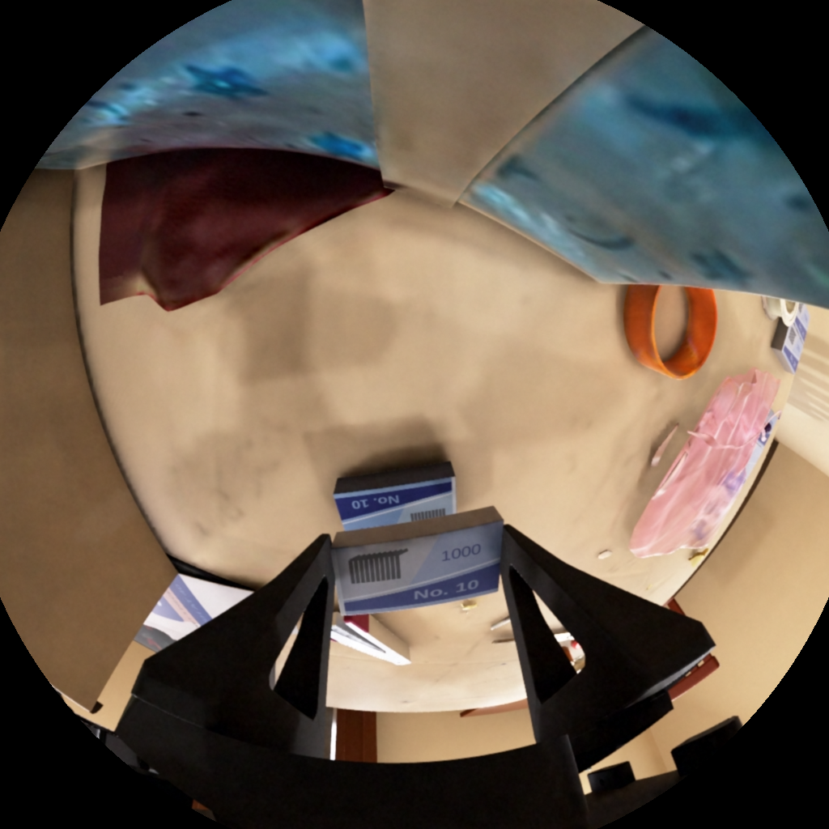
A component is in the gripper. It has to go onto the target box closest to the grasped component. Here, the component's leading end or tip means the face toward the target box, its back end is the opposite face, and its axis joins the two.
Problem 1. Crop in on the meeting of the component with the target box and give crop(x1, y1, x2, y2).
crop(280, 390, 570, 680)
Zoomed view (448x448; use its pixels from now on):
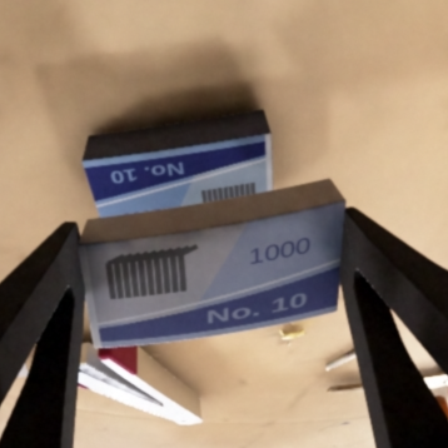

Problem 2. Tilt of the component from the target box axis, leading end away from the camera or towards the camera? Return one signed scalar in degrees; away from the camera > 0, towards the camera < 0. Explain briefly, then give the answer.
If it were straight, the component would be seen about 49° from end-on
It's seen about 33° from end-on
Its back end leans 49 - 33 = 16° towards the camera, so its leading end points away from the camera
Final answer: 16

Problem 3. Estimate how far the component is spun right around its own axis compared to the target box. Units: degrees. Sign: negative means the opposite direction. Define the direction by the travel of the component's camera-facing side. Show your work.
Across its leading end, its midline runs from x=87, y=271 to x=332, y=232
Matched to the target box, that would run from x=87, y=271 to x=332, y=233
So it's rolled about 0°
Final answer: 0
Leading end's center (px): x=209, y=257
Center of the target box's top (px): x=183, y=194
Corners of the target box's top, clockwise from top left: x=76, y=160, x=271, y=132, x=278, y=220, x=108, y=244
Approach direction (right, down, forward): [-0.07, -0.39, 0.92]
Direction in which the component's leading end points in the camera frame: [-0.05, -0.12, 0.99]
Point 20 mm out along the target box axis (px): x=185, y=244
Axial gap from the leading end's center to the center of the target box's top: 24.7 mm
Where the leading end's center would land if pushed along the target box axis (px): x=203, y=194
